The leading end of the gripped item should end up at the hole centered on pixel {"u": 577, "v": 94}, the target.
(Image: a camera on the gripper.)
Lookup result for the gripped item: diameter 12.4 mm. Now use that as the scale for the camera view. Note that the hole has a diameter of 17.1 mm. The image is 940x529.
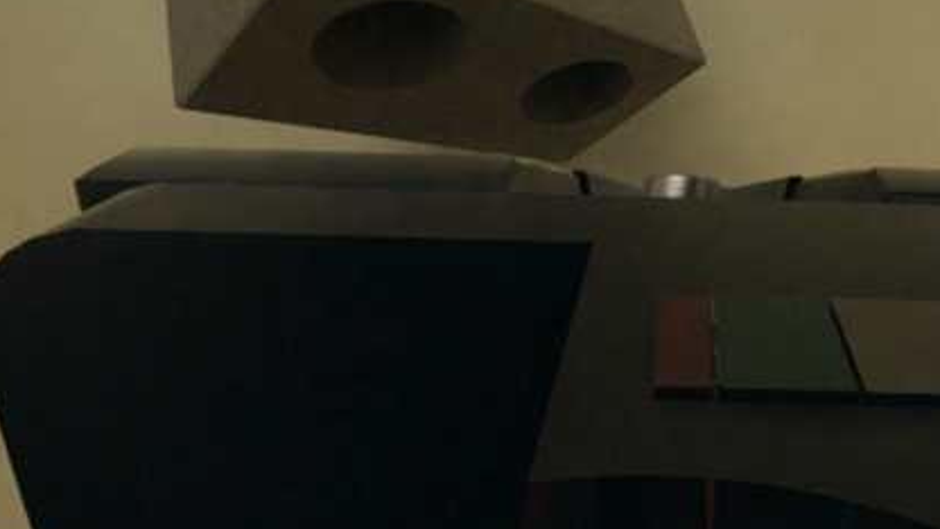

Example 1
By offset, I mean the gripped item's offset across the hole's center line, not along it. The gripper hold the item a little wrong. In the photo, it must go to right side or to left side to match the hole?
Left side
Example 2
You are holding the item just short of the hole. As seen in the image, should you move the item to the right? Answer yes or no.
No
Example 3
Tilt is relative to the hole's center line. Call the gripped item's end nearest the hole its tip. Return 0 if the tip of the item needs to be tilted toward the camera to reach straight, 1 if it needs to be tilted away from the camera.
1
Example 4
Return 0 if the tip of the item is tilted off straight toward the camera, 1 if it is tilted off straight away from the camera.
0
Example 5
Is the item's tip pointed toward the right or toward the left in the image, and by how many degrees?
Toward the right, 21°
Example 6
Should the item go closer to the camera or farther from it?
Closer
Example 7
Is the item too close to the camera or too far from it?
Too far
